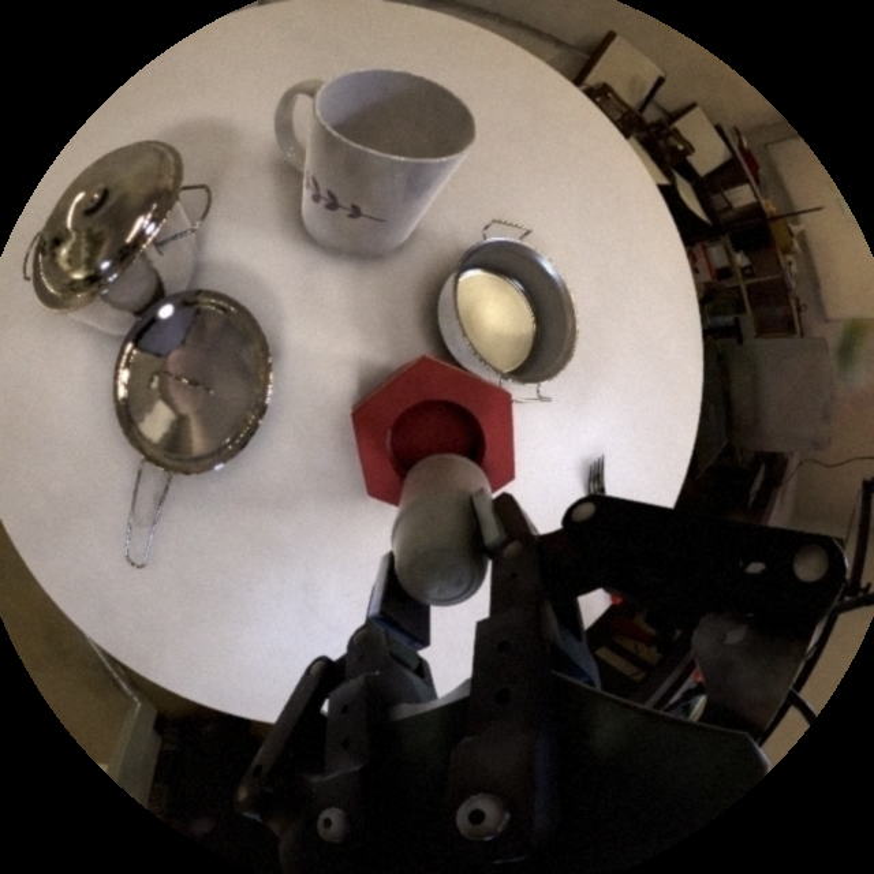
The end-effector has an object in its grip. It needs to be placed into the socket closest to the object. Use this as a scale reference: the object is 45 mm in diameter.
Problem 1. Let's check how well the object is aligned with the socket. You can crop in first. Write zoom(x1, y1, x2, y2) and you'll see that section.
zoom(250, 300, 660, 710)
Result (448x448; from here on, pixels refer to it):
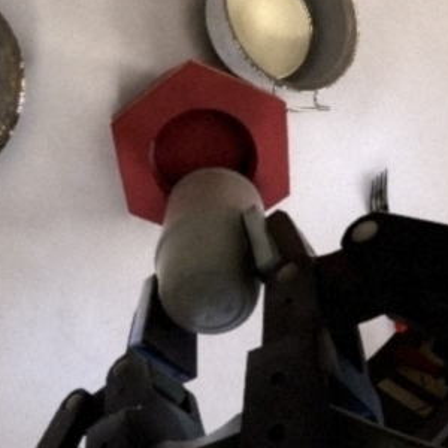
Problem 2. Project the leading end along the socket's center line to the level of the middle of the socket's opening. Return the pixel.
(214, 208)
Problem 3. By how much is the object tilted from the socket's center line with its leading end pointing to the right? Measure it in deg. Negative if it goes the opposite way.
3
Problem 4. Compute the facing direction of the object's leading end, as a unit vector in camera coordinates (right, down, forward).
[0.05, -0.16, 0.99]
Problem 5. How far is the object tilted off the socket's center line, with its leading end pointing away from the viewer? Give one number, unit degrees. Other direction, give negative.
9
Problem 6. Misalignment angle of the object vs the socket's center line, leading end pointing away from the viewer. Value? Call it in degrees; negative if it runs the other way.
9
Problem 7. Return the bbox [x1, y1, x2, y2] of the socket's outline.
[149, 108, 257, 209]
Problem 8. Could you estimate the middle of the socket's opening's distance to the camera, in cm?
15.9 cm
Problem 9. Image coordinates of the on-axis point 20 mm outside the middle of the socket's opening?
(205, 179)
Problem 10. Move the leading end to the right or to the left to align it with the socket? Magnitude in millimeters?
2.8 mm left
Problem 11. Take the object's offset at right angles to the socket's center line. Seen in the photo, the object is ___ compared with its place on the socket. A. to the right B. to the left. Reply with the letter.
A
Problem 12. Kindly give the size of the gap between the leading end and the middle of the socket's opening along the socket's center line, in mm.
5.5
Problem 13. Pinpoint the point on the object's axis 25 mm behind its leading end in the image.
(213, 235)
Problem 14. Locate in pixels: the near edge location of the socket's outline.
(199, 108)
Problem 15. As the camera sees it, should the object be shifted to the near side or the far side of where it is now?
the near side
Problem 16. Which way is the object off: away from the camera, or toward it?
away
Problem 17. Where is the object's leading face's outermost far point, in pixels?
(217, 257)
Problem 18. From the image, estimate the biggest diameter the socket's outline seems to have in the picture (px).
108
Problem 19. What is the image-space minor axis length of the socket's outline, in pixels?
101
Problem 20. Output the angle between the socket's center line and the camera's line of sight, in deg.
21
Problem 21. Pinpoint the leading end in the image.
(214, 214)
